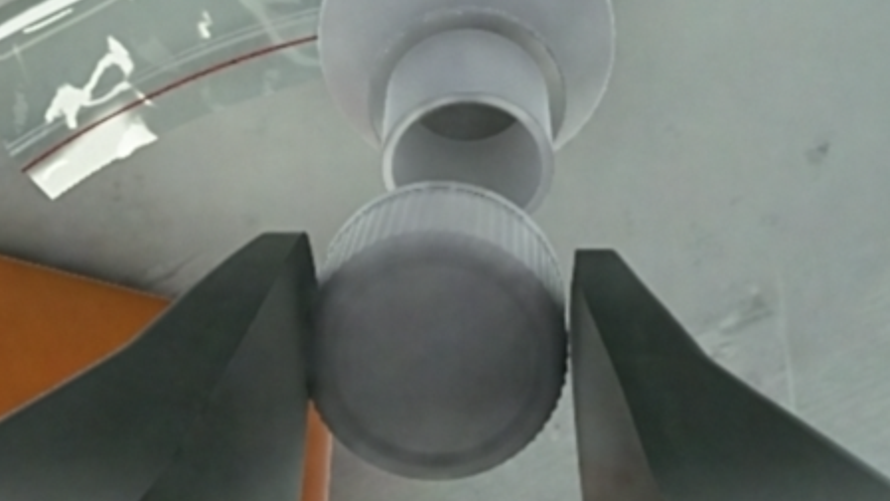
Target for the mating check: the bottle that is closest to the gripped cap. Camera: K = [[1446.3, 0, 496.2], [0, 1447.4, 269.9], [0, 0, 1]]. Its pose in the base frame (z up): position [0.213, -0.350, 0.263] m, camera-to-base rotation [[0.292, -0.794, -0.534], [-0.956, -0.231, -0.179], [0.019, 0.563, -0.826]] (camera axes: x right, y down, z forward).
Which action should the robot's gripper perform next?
Swing the gripped cap's rear end 17 degrees away from the camera, pivoting on its leading end. Shift the gripped cap 3 mm right. Then slide it straight on.
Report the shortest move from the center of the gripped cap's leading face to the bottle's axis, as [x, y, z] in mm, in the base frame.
[0.5, -3.0, 0.0]
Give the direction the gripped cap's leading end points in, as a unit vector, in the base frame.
[-0.28, -0.10, -0.95]
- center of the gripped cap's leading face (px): (441, 300)
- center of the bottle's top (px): (467, 168)
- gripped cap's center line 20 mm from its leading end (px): (434, 361)
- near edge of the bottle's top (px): (468, 89)
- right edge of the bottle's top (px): (554, 169)
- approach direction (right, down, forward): [-0.02, -0.56, 0.83]
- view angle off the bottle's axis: 30 degrees
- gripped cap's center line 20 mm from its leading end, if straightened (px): (438, 413)
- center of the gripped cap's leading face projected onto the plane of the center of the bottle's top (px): (444, 166)
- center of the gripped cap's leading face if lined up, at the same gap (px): (467, 302)
